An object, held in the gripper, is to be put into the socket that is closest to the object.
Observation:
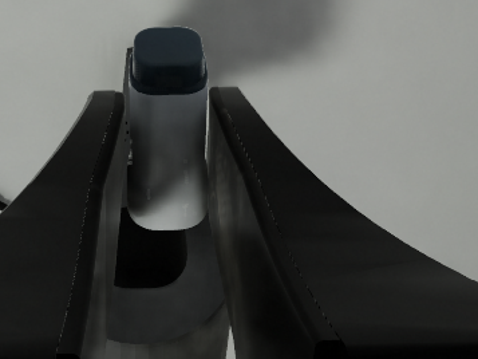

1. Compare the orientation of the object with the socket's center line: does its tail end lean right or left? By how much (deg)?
Left, 1°

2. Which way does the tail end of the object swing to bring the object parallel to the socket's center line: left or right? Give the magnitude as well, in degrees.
Right, 1°

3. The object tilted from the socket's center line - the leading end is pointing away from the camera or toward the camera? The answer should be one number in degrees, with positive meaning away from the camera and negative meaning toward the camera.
-2

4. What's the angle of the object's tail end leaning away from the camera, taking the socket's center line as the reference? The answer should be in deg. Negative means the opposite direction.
2

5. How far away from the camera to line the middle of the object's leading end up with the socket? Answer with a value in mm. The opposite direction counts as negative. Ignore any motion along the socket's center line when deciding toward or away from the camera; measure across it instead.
0

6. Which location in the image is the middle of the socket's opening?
(141, 244)

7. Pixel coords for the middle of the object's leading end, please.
(167, 196)

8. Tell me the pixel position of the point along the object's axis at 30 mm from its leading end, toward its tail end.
(168, 72)

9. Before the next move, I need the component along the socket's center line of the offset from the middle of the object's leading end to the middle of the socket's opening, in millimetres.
15 mm

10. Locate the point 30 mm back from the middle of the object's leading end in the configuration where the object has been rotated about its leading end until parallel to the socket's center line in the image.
(171, 76)
